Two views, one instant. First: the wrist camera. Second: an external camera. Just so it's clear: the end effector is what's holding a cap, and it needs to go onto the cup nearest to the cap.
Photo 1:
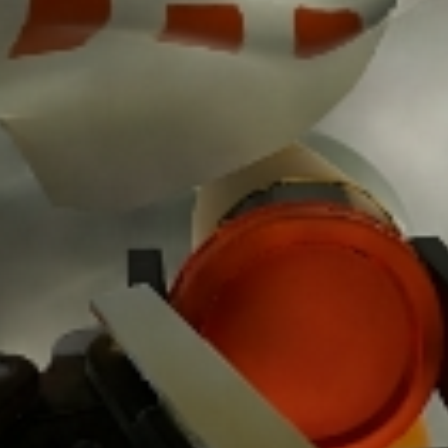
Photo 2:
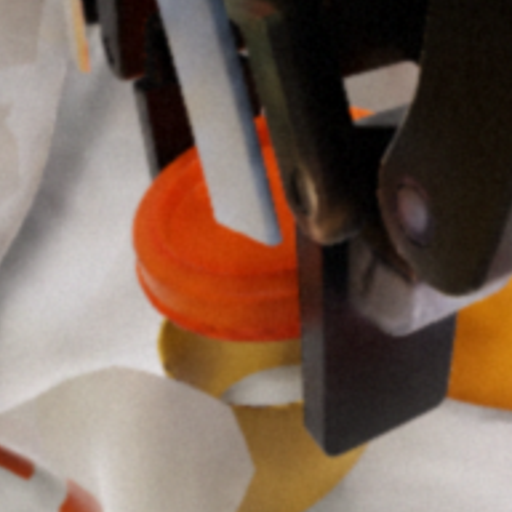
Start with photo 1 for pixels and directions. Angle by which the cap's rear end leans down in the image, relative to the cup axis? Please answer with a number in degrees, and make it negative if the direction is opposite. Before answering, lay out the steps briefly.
Leading end at (302, 340)
10 mm back along its center line: (316, 358)
If it were straight, that would be at (317, 364)
The difference has a component of 6.6 px up in the image
At about 5.15 px/mm, that's 6.6 / 5.15 = 1.3 mm
Its rear end leans asin(1.3 / 10) = 7° that way, so its leading end points down in the image
Final answer: -7
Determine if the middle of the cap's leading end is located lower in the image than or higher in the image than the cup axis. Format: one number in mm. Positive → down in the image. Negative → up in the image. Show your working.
Leading end at (302, 340), cup at (306, 281)
Gap along the axis ≈ 22.3 mm
Pushed straight on, it lands at (274, 294)
Its miss has a component of 11.8 px down in the image
Scale that way ≈ 4.47 px/mm
Offset = 11.8 / 4.47 = 2.6 mm
Final answer: 2.6
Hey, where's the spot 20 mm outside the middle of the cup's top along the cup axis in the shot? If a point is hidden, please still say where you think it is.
(334, 320)
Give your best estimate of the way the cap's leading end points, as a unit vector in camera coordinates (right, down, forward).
[-0.04, -0.14, 0.99]
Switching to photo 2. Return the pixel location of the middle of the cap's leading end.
(290, 225)
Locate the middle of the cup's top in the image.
(275, 320)
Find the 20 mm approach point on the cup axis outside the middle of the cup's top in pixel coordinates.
(260, 226)
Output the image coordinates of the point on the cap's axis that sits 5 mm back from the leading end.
(282, 199)
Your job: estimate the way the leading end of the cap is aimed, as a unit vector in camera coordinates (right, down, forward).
[0.35, 0.77, 0.53]
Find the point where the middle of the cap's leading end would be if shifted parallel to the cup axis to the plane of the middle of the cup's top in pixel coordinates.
(305, 332)
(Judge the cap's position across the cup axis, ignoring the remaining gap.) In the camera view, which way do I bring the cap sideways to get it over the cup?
To the left
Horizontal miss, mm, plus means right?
4.9 mm
